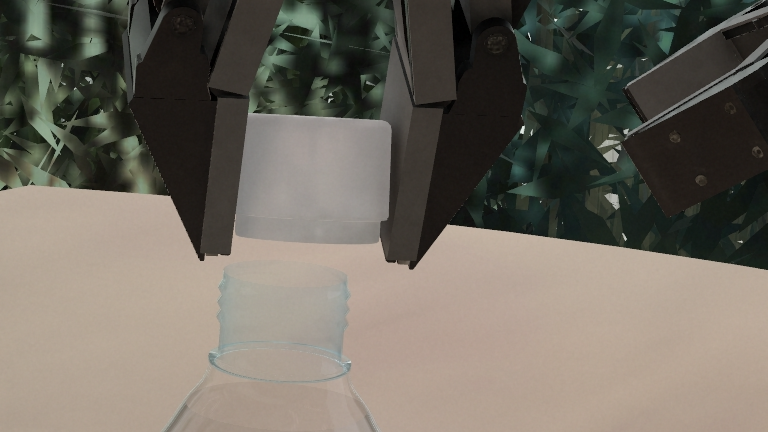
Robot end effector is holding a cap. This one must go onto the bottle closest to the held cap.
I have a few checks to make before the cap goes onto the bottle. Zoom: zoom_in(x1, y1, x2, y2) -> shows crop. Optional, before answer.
zoom_in(190, 70, 480, 360)
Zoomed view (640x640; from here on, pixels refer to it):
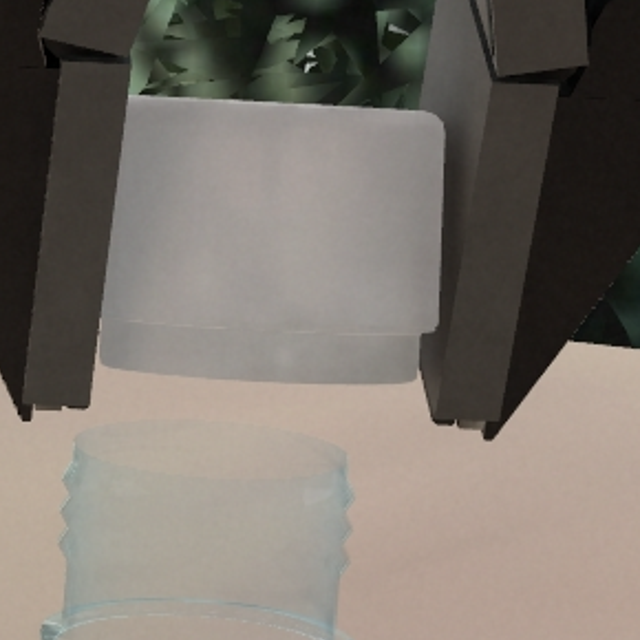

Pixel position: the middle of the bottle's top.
[209, 471]

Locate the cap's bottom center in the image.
[258, 372]

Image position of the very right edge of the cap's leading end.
[417, 380]

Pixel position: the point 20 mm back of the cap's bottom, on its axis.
[269, 153]

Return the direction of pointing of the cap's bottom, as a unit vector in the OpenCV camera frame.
[-0.05, 1.00, 0.05]

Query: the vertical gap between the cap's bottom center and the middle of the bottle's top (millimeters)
9 mm

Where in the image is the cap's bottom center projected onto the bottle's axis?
[215, 370]

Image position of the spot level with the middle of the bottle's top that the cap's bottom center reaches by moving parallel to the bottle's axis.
[251, 473]

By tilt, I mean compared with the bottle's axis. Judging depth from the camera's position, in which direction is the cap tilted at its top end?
Away from the camera's position

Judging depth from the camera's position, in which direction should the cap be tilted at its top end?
Toward the camera's position

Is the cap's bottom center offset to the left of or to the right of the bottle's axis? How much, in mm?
Right, 4 mm

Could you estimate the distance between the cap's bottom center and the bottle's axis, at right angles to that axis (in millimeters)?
4 mm
